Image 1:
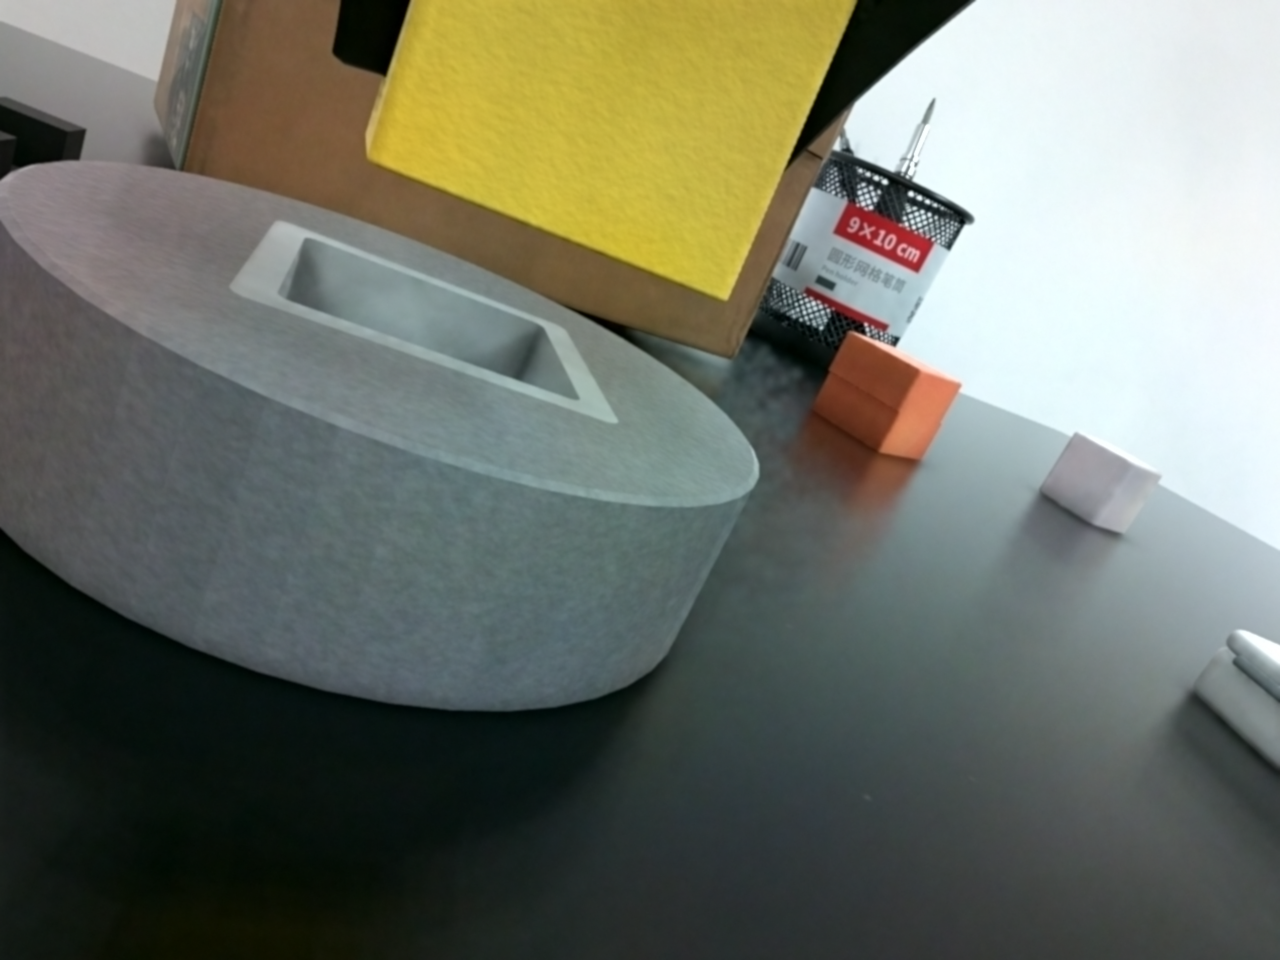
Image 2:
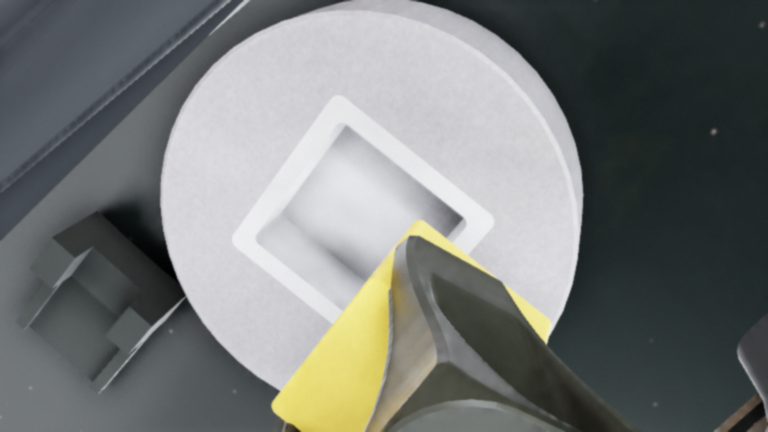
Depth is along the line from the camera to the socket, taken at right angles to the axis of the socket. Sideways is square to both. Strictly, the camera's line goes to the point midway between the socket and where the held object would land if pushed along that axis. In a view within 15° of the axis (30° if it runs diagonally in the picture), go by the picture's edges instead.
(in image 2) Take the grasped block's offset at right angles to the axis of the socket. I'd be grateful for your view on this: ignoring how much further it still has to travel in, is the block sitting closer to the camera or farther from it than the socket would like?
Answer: farther
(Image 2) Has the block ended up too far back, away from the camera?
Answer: Yes
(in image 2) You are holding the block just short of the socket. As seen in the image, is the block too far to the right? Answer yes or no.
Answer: Yes
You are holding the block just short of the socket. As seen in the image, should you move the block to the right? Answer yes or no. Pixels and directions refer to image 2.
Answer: No
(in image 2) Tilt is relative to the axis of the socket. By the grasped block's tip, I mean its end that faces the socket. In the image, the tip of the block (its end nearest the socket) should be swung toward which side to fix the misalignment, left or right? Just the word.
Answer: left
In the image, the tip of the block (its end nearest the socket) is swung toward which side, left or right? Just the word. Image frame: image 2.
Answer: right
